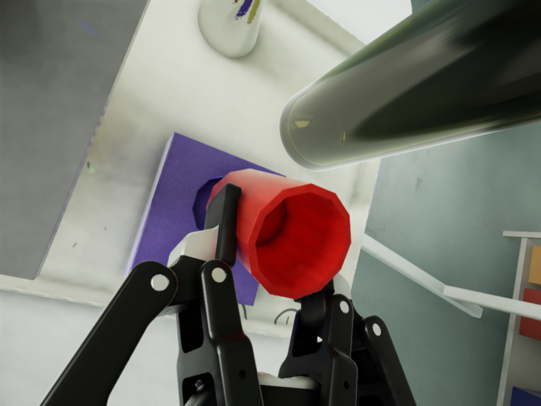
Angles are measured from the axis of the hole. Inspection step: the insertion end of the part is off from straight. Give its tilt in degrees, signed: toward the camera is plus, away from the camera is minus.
-3°

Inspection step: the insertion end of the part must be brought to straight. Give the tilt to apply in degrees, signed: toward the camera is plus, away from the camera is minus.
3°

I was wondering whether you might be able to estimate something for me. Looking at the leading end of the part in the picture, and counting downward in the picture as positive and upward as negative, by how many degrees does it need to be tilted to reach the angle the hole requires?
+12°

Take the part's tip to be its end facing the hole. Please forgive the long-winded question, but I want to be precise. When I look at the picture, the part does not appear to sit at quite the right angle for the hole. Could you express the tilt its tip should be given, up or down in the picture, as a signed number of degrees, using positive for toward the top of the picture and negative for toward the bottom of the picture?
-12°
